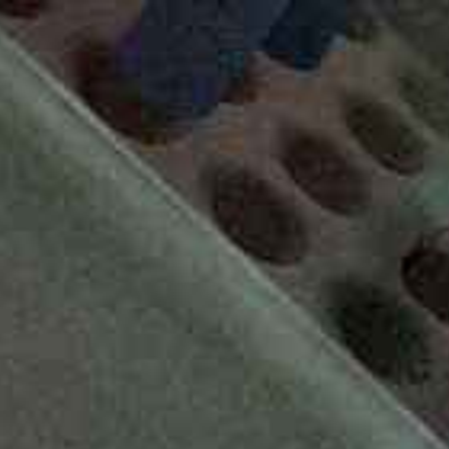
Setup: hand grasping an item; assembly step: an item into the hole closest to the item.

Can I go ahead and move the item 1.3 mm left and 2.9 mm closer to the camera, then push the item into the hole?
Yes. It's already straight, so go ahead.
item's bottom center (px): [167, 78]
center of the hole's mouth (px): [131, 103]
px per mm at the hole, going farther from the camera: 6.9
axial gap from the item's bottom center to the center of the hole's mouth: 2.0 mm
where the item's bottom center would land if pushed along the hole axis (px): [156, 96]
